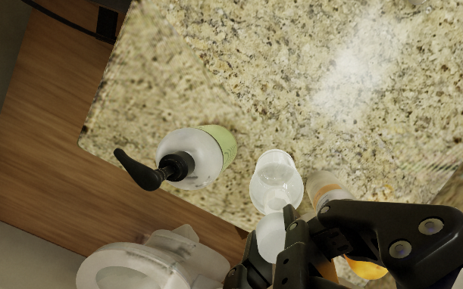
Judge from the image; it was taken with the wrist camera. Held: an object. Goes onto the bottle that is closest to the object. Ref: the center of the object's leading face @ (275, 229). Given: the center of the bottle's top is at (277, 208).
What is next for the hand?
Swing the object's tail end 8° left and 8° toward the camera, pivoting on its leading end. Move the object 2.0 mm right. Then push it straight on.
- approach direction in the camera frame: [-0.04, -0.23, 0.97]
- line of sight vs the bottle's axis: 25°
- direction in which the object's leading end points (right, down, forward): [-0.18, -0.35, 0.92]
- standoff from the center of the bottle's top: 33.7 mm
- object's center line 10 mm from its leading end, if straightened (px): (276, 237)
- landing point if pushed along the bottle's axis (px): (275, 208)
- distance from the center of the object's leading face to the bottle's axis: 2.0 mm
